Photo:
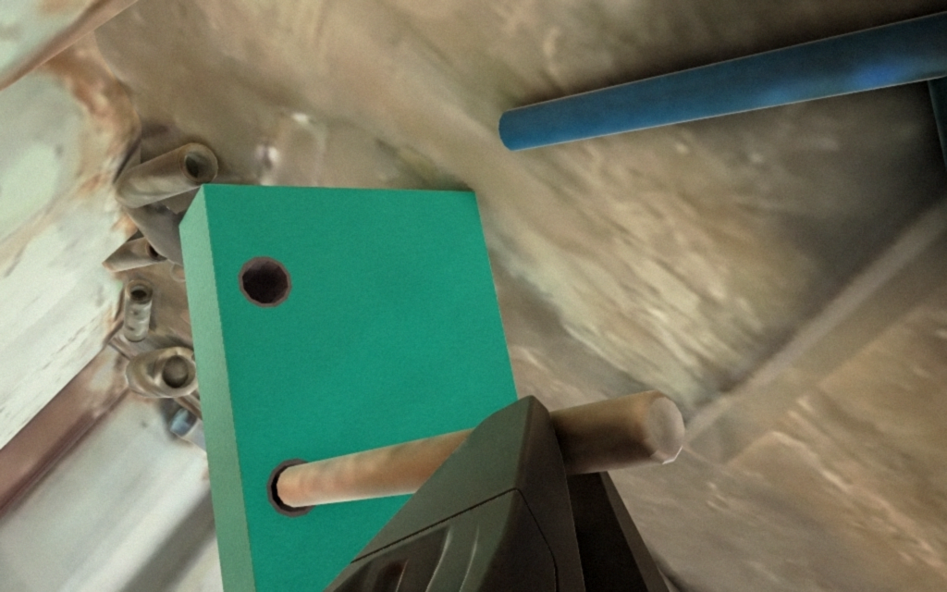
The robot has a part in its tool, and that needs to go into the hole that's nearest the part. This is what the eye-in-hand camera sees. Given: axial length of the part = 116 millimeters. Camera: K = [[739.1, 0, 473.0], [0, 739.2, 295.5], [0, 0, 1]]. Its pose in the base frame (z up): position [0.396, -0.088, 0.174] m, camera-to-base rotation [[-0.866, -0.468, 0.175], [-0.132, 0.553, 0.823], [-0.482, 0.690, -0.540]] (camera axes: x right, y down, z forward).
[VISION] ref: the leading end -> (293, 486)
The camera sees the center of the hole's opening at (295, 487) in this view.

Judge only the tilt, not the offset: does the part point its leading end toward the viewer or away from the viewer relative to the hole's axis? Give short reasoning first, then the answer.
Leading end at (293, 486)
50 mm back along its center line: (401, 468)
If it were straight, that would be at (376, 470)
The difference has a component of 26.3 px away from the viewer
At about 4.62 px/mm, that's 26.3 / 4.62 = 5.7 mm
Its back end leans asin(5.7 / 50) = 7° that way, so its leading end points toward the viewer
=> toward
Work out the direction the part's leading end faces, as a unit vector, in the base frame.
[0.54, 0.84, 0.07]
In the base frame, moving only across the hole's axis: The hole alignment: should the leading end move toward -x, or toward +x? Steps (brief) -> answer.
Move toward the bottom of the picture ≈ 0.3 mm, along [-0.65, 0.34, 0.68]
Move away from the viewer ≈ 8.0 mm, along [-0.61, 0.32, -0.73]
x: 0.3 × -0.65 + 8.0 × -0.61 = -5.1 mm
=> -x
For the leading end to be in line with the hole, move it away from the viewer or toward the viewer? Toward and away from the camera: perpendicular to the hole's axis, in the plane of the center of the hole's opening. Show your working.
Leading end at (293, 486), hole at (295, 487)
Gap along the axis ≈ 22.8 mm
Pushed straight in, it lands at (266, 491)
Its miss has a component of 28.5 px toward the viewer
Scale that way ≈ 3.57 px/mm
Offset = 28.5 / 3.57 = 8.0 mm
=> away
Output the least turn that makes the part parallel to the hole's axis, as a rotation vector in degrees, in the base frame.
[-4, 2, 5]
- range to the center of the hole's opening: 22.1 cm
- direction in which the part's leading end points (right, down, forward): [-0.61, 0.26, 0.74]
